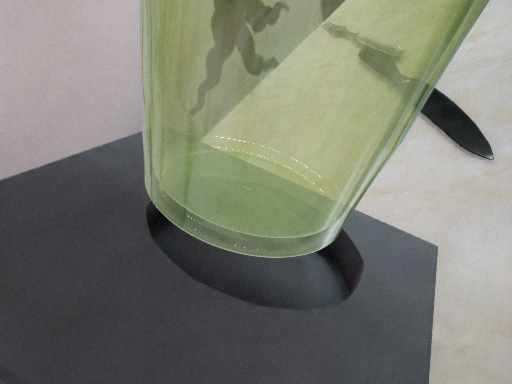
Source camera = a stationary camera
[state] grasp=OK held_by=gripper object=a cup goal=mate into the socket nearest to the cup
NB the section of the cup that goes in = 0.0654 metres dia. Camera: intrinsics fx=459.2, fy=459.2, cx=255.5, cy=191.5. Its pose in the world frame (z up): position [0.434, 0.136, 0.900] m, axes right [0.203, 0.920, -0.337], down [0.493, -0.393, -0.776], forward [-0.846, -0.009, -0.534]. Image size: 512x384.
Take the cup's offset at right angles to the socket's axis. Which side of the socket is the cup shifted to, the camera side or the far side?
The far side, 7 mm.

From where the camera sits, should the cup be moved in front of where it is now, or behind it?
in front

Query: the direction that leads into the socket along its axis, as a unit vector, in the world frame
[0.00, -0.59, -0.80]

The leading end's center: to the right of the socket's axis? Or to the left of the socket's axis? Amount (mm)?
Left, 7 mm

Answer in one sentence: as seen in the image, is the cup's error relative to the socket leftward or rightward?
Its error is leftward.

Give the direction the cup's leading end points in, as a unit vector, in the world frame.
[-0.06, -0.56, -0.83]

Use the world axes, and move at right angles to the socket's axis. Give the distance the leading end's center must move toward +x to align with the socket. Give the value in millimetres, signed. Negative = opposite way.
+9

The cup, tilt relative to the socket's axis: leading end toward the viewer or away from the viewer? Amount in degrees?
Away, 4 degrees

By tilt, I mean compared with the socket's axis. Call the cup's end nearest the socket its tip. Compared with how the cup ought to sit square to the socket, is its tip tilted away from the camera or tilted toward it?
Away from the camera

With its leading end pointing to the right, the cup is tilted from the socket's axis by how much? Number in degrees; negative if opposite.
+1

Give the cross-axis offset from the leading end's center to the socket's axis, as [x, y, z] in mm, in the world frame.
[9.3, 3.4, -2.5]
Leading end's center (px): (245, 194)
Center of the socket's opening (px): (258, 230)
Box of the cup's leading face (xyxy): [144, 146, 340, 261]
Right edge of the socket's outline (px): (363, 265)
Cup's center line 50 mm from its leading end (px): (291, 34)
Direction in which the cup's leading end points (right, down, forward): [-0.25, 0.83, 0.50]
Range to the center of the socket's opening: 14.0 cm
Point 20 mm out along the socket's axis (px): (277, 173)
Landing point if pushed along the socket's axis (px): (239, 212)
